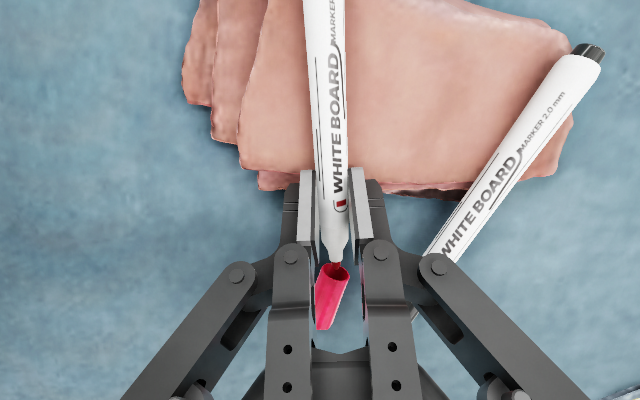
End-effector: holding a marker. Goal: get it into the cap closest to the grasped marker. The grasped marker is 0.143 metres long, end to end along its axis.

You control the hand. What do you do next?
Swing the marker's tail end 19.7 deg right and 5.8 deg farther from the camera, pivoting on its leading end. Then push it straight in.
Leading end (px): (336, 268)
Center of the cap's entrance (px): (335, 272)
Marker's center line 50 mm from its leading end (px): (331, 172)
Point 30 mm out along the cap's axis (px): (355, 220)
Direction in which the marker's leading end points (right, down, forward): [0.06, 0.92, 0.38]
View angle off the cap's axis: 57.6 deg
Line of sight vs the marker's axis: 54.9 deg
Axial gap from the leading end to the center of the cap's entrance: 1.7 mm
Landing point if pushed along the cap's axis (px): (335, 271)
